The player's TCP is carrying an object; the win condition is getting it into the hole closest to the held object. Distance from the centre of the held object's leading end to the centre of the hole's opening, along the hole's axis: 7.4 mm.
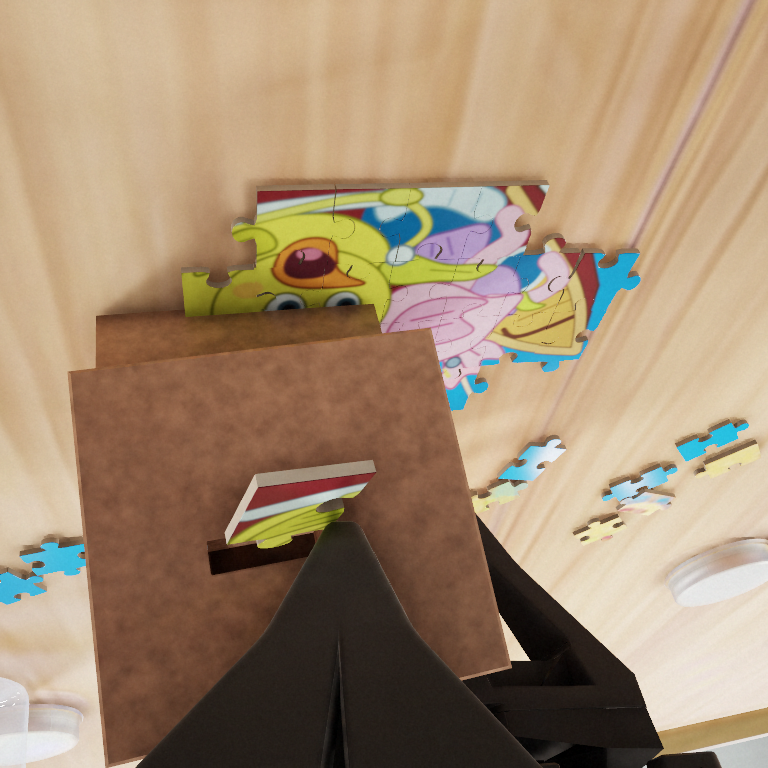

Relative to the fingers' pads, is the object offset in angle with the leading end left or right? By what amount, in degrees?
left, 18°
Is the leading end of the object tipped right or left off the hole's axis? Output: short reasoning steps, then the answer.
Leading end at (270, 541)
20 mm back along its center line: (306, 489)
If it were straight, that would be at (281, 521)
The difference has a component of 24.4 px right
At about 8.1 px/mm, that's 24.4 / 8.1 = 3.0 mm
Its tail end leans asin(3.0 / 20) = 9° that way, so its leading end points left
Answer: left
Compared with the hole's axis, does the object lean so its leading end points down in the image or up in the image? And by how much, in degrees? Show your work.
Leading end at (270, 541)
20 mm back along its center line: (306, 489)
If it were straight, that would be at (281, 521)
The difference has a component of 34.2 px up in the image
At about 8.07 px/mm, that's 34.2 / 8.07 = 4.2 mm
Its tail end leans asin(4.2 / 20) = 12° that way, so its leading end points down in the image
Answer: down, 12°
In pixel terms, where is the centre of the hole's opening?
(269, 547)
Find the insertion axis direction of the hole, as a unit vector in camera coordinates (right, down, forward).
[-0.20, 0.31, 0.93]
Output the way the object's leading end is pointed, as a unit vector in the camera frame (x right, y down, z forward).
[-0.34, 0.49, 0.80]
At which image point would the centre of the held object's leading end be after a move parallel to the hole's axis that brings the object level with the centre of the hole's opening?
(267, 547)
